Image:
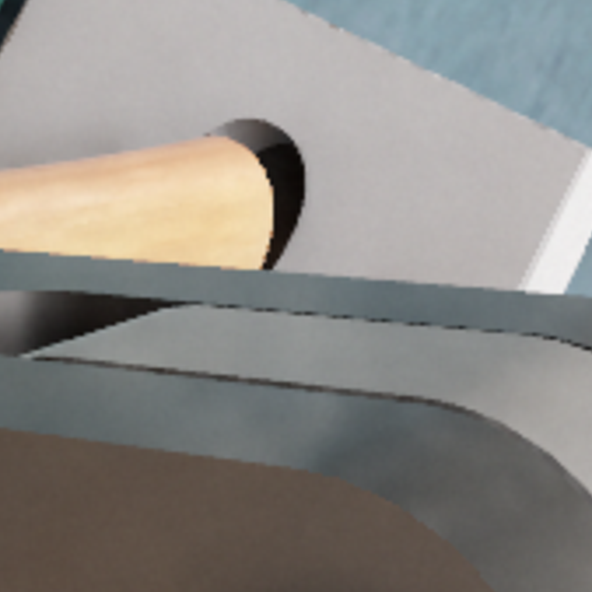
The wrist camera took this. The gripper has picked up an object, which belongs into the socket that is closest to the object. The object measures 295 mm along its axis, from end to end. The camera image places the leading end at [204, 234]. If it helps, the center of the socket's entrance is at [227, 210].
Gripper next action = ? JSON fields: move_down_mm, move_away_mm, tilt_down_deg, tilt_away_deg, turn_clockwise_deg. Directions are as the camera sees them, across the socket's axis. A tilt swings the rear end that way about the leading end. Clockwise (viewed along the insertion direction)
{"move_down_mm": -4.3, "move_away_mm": 5.4, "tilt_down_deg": -15, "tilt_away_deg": -7, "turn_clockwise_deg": 0}
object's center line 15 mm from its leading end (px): [152, 246]
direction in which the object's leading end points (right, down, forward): [0.51, 0.04, 0.86]
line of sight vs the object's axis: 28°
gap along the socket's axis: 25.7 mm
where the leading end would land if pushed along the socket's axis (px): [250, 251]
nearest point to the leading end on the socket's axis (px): [181, 190]
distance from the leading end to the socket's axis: 7.0 mm
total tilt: 17°
